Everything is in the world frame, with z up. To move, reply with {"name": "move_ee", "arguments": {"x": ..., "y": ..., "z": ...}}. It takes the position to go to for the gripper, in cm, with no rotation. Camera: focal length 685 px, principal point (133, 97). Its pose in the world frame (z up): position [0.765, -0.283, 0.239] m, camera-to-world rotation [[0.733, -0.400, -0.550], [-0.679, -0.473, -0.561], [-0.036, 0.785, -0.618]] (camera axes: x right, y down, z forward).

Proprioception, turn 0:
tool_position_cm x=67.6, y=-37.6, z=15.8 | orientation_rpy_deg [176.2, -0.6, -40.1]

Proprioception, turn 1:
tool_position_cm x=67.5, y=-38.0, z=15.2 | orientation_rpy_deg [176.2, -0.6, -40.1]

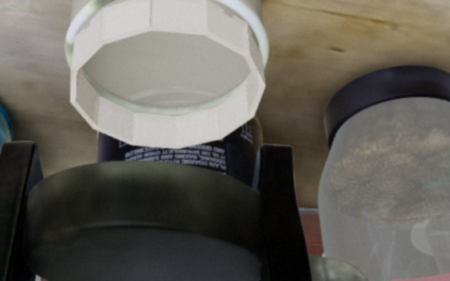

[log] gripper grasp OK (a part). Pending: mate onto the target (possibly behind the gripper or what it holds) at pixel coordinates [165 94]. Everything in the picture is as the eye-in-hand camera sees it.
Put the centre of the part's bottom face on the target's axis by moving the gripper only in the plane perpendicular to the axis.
{"name": "move_ee", "arguments": {"x": 68.4, "y": -37.6, "z": 15.2}}

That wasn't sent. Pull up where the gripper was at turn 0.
x=67.6, y=-37.6, z=15.8

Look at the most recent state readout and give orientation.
[176.2, -0.6, -40.1]
